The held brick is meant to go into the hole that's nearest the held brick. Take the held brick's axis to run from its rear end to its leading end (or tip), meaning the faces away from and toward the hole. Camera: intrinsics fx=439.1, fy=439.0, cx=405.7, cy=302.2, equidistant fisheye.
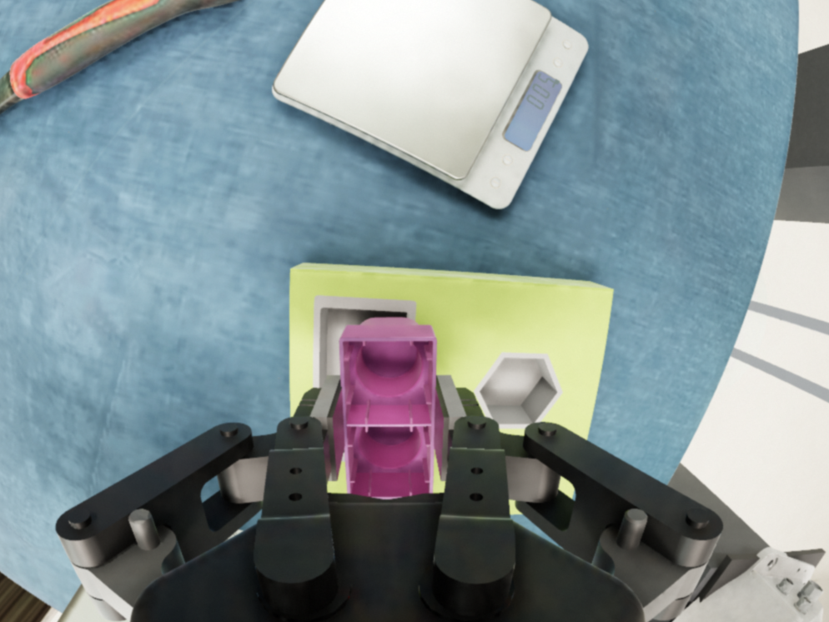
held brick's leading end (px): [389, 386]
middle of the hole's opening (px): [361, 386]
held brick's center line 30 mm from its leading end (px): [389, 416]
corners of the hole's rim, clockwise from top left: [320, 307], [409, 312], [399, 455], [319, 450]
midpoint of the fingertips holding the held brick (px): [389, 407]
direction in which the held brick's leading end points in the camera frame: [-0.03, -0.17, 0.98]
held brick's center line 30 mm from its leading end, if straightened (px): [389, 416]
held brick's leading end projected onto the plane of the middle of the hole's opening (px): [390, 380]
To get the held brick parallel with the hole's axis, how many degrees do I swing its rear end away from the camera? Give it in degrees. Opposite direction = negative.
0
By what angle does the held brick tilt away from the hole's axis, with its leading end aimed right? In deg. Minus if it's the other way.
0
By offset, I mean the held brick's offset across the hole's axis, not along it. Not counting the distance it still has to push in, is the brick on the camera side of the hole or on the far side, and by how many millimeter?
On the camera side, 4.2 mm.
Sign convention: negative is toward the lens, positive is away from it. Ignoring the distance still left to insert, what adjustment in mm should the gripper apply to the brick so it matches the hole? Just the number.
4.2
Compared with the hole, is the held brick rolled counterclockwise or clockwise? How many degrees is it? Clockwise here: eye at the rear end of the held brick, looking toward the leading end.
counterclockwise, 4°
